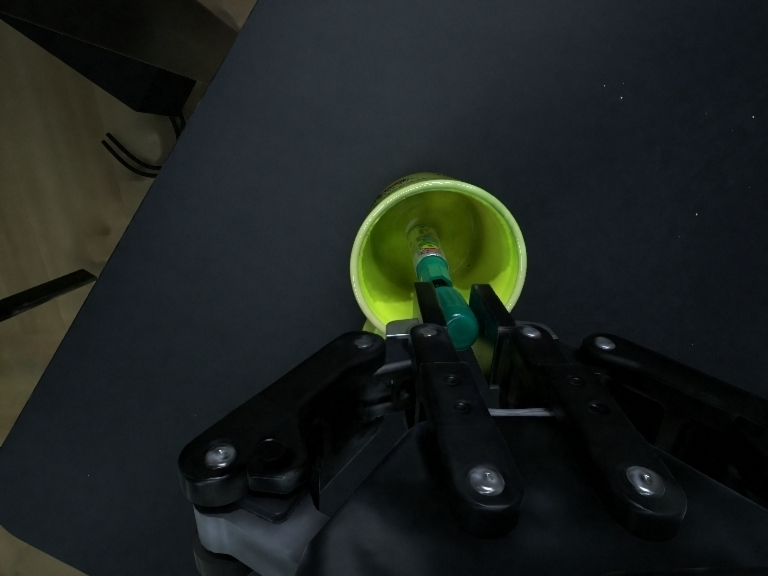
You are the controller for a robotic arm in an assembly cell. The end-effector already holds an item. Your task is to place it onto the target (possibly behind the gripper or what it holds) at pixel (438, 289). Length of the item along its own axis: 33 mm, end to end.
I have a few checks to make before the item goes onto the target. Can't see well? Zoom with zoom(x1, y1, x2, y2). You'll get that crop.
zoom(380, 260, 500, 380)
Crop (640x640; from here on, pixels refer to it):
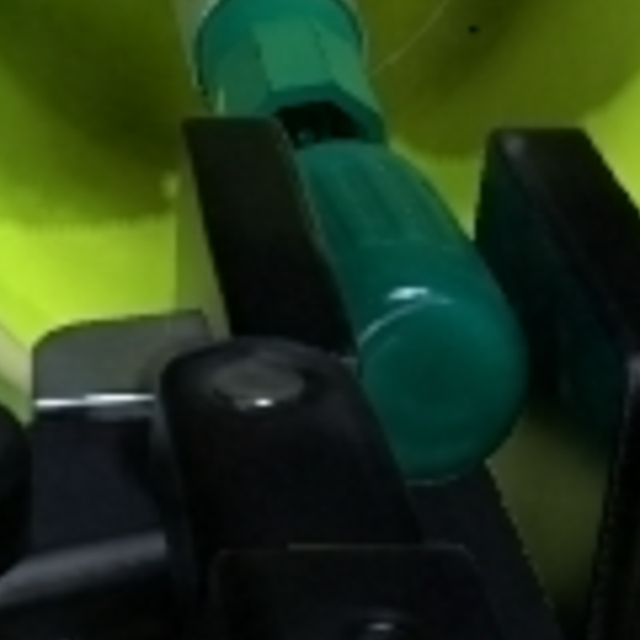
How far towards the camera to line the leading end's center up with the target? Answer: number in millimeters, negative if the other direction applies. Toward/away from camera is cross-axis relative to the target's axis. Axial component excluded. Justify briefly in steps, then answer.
Leading end at (338, 250), target at (311, 159)
Gap along the axis ≈ 9.6 mm
Pushed straight on, it lands at (326, 210)
Its miss has a component of 53.4 px farther from the camera
Scale that way ≈ 11.82 px/mm
Offset = 53.4 / 11.82 = 4.5 mm
Final answer: 4.5
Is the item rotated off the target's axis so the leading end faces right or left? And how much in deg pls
4° left
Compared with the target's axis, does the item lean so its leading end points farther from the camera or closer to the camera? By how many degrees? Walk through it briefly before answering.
If it were straight, the item would be seen about 21° from end-on
It's seen about 18° from end-on
Its back end leans 21 - 18 = 3° closer to the camera, so its leading end points farther from the camera
Final answer: 3° farther
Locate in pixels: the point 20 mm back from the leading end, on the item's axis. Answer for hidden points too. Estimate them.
(384, 328)
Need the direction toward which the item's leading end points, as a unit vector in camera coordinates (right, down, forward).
[-0.03, -0.22, 0.97]
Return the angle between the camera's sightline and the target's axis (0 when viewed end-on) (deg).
18
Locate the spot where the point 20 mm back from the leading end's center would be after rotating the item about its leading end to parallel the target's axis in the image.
(370, 349)
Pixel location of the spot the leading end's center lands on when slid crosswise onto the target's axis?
(323, 197)
